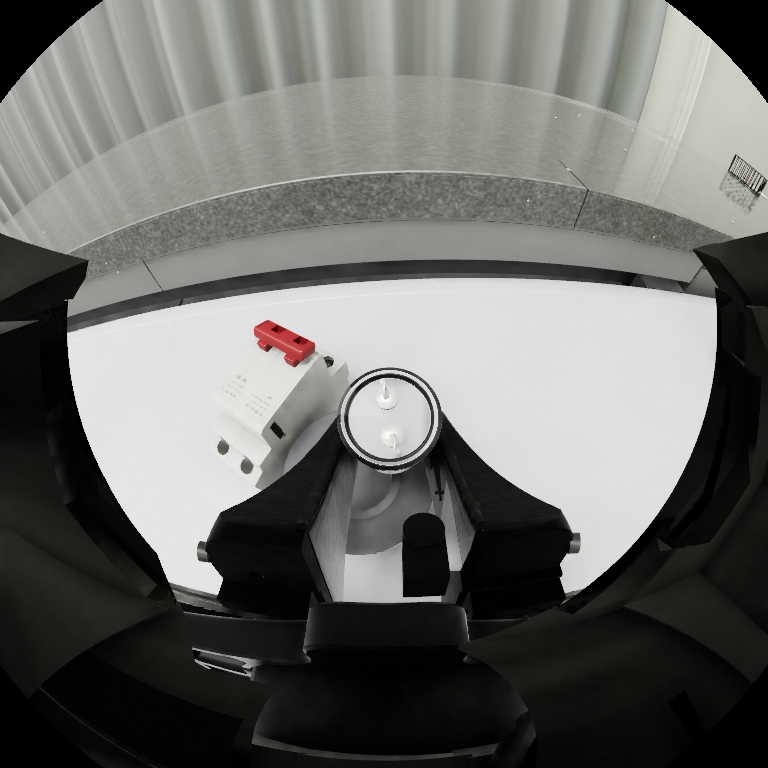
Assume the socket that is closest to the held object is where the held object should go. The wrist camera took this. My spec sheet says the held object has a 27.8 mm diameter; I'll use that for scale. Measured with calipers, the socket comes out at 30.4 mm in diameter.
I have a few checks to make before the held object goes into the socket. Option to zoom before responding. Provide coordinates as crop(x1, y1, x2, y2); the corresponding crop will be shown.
crop(230, 290, 480, 540)
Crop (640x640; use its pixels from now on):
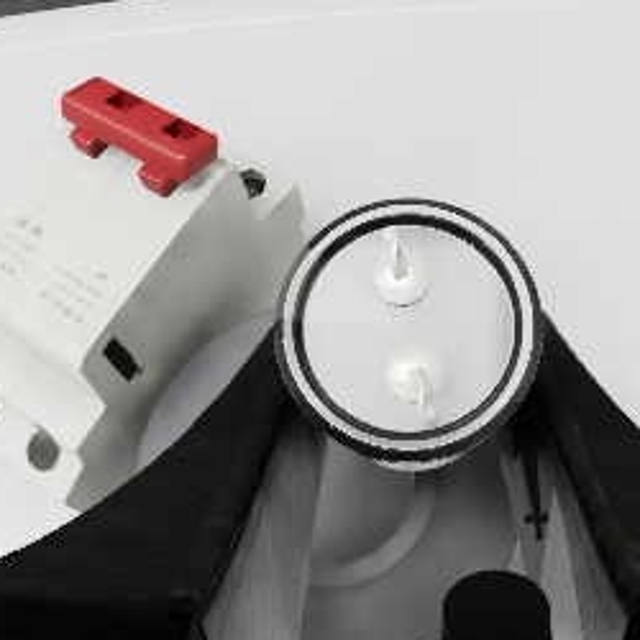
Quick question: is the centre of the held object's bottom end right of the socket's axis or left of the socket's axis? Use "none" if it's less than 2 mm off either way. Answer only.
right
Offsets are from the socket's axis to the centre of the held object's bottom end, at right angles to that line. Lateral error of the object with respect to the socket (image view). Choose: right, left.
Right
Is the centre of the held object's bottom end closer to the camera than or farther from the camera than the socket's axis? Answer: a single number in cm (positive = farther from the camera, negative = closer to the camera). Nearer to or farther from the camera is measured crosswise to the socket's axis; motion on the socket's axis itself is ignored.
0.72
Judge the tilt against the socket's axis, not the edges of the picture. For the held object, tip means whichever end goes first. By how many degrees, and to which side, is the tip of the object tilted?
3° to the right
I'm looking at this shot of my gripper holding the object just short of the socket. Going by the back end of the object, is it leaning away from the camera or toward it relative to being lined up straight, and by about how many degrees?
Toward the camera, 12°
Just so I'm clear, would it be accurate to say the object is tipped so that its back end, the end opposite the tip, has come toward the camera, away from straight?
Yes
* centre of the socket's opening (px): [325, 478]
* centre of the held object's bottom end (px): [412, 379]
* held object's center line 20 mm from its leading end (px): [410, 360]
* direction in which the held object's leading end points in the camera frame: [0.03, 0.29, 0.96]
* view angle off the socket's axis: 15 degrees
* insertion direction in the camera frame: [0.04, 0.49, 0.87]
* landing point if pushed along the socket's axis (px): [413, 416]
